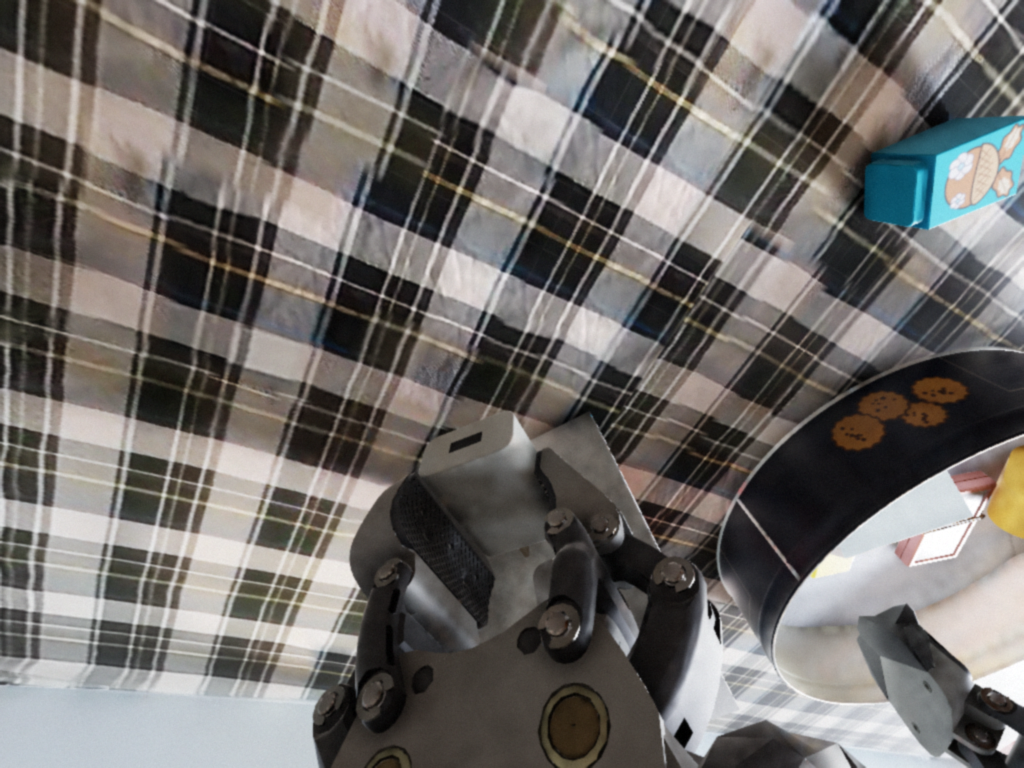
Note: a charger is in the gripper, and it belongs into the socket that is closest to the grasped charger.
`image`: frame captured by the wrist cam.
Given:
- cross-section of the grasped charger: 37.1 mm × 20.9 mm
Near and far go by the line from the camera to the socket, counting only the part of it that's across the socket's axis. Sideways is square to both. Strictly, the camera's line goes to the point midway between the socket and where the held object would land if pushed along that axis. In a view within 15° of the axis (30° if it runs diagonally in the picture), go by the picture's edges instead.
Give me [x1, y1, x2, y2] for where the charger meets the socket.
[430, 400, 710, 680]
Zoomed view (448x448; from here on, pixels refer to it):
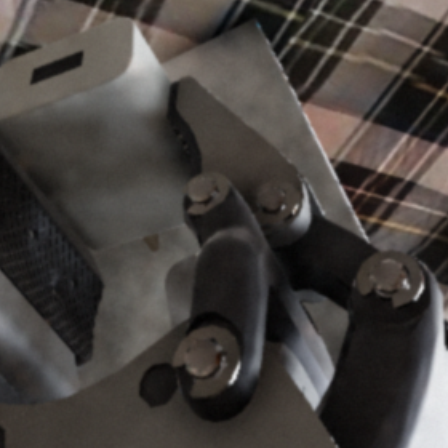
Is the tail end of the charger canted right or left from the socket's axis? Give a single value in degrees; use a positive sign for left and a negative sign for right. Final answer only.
-1
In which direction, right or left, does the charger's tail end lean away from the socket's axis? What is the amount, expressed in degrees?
Right, 1 degree
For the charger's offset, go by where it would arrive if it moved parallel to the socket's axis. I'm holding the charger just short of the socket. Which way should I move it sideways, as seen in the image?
Right.
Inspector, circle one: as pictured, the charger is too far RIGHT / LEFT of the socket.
Left
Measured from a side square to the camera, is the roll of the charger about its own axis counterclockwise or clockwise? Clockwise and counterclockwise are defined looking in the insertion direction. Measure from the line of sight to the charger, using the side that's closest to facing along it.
Clockwise
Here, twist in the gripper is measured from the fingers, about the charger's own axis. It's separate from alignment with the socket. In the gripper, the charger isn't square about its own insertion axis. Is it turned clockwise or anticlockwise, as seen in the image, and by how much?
clockwise, 7°
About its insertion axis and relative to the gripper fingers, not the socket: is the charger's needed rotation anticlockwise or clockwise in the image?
anticlockwise
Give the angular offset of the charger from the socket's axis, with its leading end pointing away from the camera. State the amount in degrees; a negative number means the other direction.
0
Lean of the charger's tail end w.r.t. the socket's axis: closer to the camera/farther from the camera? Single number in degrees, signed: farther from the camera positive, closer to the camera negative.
0
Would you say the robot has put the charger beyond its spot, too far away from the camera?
Yes
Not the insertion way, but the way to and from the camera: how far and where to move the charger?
18.6 mm closer to the camera
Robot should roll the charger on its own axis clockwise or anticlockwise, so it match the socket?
anticlockwise
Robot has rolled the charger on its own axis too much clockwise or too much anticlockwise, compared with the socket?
clockwise
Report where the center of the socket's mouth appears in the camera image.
(239, 276)
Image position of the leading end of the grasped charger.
(178, 237)
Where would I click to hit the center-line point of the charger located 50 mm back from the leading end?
(87, 109)
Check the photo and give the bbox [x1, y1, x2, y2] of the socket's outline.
[161, 208, 329, 351]
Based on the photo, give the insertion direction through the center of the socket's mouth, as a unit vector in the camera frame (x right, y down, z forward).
[0.46, 0.75, 0.48]
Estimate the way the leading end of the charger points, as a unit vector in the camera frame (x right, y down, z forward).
[0.45, 0.76, 0.47]
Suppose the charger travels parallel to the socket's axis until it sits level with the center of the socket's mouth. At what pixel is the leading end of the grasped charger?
(183, 244)
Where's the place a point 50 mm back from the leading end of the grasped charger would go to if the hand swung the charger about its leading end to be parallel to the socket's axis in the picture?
(84, 112)
